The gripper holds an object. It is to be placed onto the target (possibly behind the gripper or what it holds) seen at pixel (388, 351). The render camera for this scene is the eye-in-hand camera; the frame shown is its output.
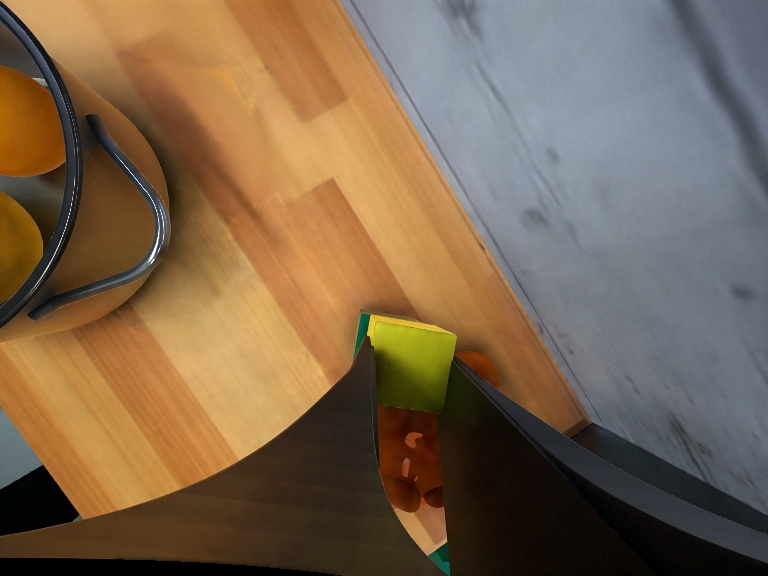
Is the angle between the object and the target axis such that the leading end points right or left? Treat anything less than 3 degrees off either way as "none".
none

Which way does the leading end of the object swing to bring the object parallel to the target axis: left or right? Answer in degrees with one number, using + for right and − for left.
0

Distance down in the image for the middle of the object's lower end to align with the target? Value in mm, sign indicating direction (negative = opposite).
0.3

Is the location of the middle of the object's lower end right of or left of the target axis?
Right

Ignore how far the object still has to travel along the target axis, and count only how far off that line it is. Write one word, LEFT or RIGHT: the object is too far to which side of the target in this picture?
RIGHT
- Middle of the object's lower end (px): (397, 351)
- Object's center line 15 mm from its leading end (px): (403, 359)
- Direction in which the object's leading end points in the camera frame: [-0.10, 0.00, 0.99]
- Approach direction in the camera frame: [-0.10, -0.01, 1.00]

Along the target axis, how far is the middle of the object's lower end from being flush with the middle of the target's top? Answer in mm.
Unclear when looking along the axis: probably 0 to 11 mm. A side view would help.
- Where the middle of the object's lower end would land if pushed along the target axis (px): (397, 350)
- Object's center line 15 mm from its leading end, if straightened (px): (403, 359)
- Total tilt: 1 degree
